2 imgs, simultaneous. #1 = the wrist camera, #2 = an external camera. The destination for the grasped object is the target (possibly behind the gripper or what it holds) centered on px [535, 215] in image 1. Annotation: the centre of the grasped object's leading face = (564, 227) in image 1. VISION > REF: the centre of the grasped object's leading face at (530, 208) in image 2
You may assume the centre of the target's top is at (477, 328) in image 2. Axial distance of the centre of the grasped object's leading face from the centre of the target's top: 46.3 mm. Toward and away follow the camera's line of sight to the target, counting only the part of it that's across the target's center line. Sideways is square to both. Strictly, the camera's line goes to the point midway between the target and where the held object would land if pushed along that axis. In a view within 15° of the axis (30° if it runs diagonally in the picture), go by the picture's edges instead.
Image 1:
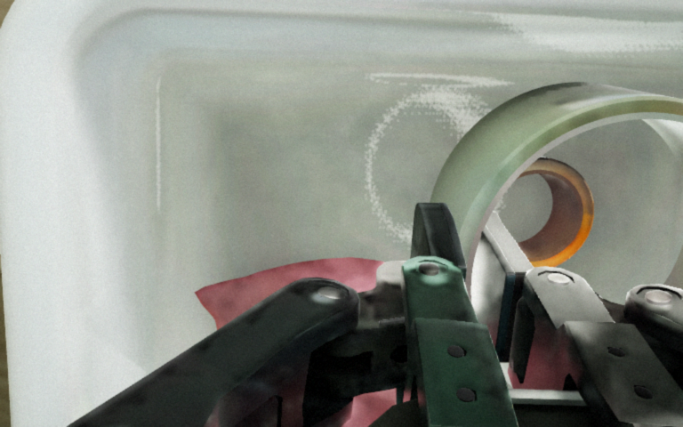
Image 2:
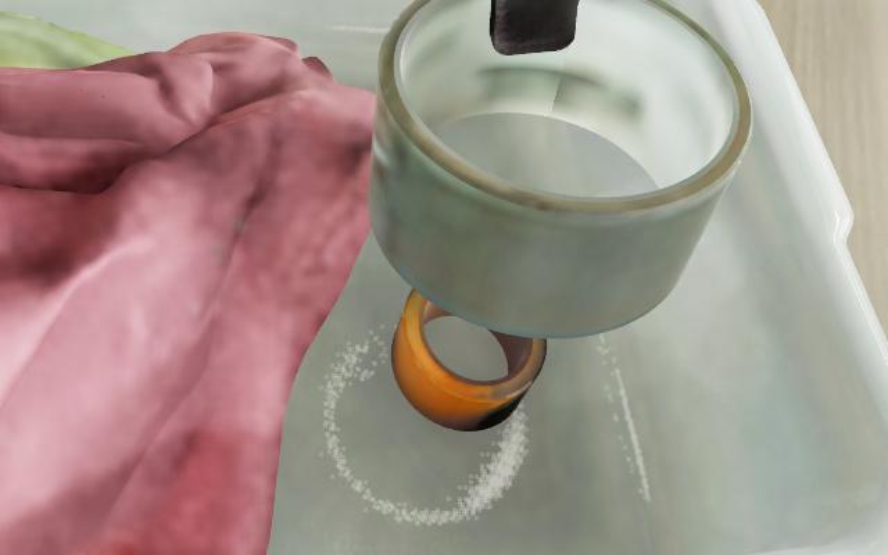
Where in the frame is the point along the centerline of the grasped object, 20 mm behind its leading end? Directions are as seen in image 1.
(588, 247)

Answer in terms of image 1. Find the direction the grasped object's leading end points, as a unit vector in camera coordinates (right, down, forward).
[-0.01, -0.26, 0.96]

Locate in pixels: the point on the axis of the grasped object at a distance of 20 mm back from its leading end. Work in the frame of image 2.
(545, 155)

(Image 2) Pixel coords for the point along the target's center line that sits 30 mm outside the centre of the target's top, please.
(503, 276)

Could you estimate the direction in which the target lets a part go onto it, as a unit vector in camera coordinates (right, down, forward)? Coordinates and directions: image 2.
[-0.21, 0.52, 0.83]

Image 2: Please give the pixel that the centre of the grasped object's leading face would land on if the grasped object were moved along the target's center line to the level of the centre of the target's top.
(487, 296)

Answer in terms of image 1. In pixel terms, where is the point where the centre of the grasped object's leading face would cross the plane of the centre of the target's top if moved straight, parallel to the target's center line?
(508, 201)

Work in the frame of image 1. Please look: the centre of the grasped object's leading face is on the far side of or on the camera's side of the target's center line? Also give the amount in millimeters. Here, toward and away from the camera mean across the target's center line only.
12 mm to the camera's side

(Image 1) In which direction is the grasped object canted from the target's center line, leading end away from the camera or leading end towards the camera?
away

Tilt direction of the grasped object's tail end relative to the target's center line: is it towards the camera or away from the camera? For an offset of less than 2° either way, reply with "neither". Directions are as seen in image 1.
towards

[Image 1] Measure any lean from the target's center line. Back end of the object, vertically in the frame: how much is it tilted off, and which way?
6.6°, down

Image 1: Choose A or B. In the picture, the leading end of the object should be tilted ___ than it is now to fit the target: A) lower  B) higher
A

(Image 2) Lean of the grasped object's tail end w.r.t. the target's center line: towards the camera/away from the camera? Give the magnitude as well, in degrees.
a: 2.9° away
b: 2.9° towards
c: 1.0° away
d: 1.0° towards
a

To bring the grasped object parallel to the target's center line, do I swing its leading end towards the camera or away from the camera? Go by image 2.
away
